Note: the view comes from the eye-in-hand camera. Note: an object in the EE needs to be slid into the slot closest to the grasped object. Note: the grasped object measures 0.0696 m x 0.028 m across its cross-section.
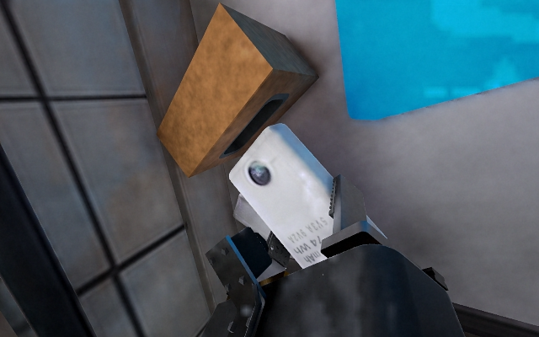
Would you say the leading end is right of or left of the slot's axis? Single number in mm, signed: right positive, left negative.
-10.7

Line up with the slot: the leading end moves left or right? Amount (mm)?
Right, 10.7 mm

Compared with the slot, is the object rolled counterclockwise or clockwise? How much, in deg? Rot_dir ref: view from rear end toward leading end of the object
Counterclockwise, 1.5°

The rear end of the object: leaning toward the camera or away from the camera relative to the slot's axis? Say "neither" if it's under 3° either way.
neither

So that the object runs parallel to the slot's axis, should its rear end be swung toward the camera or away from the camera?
Away

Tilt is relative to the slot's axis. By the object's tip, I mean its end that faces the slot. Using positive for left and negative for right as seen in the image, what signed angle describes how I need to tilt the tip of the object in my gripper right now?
-2.9°

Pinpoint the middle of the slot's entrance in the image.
[251, 128]

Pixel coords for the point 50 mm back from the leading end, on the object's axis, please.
[290, 193]

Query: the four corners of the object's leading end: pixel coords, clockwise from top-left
[265, 125], [279, 121], [241, 166], [227, 173]

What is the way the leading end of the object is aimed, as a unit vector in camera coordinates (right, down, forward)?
[-0.65, -0.76, 0.11]

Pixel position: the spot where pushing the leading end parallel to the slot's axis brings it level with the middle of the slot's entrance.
[242, 136]

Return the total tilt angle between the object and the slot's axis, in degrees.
3.6°
